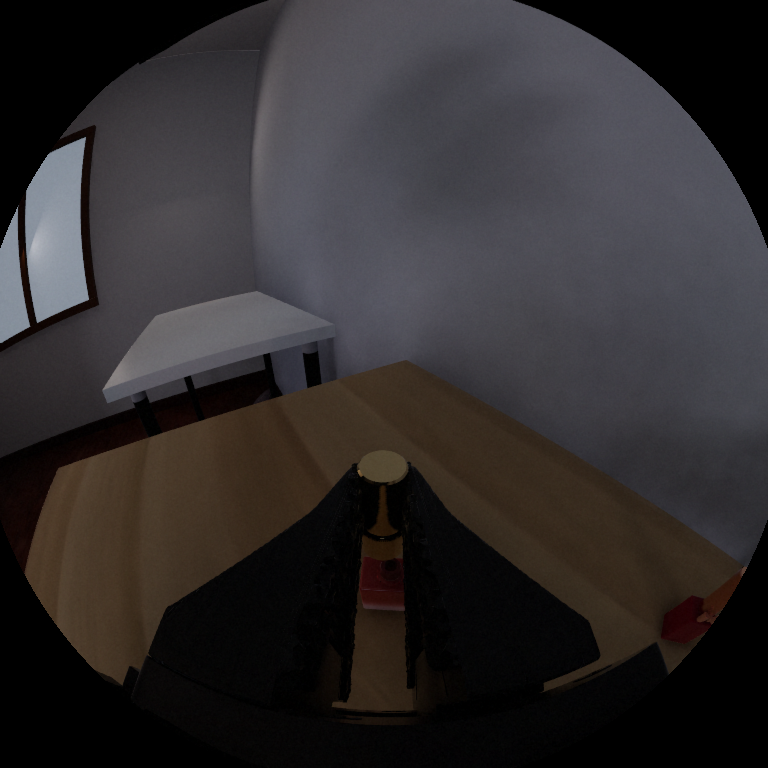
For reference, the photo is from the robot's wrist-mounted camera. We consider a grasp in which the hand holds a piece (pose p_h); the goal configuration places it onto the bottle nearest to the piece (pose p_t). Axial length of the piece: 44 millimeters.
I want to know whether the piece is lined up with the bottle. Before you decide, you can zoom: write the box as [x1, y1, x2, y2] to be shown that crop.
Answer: [310, 470, 440, 600]
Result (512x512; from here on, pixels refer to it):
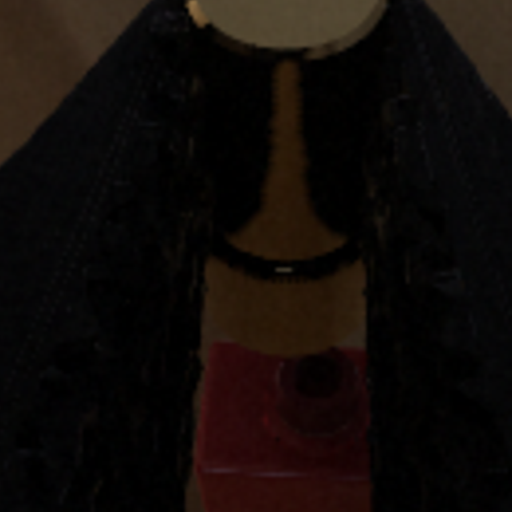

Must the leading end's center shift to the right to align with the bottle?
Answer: Yes

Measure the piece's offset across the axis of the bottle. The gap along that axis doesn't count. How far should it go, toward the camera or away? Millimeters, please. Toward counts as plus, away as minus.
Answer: -6 mm

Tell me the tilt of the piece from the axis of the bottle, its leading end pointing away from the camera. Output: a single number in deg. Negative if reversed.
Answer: -1

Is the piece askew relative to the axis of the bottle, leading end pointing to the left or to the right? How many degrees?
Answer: 0°

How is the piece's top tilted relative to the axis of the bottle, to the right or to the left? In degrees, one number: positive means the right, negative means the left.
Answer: 0
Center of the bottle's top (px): [318, 376]
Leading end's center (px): [288, 284]
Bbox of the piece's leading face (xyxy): [204, 218, 374, 356]
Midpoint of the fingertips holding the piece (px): [290, 31]
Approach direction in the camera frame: [0.00, 0.89, 0.46]
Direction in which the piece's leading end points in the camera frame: [0.00, 0.89, 0.45]
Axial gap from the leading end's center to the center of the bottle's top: 35 mm
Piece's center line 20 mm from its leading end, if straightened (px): [287, 175]
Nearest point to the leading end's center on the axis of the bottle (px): [322, 241]
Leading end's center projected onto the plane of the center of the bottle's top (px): [290, 414]
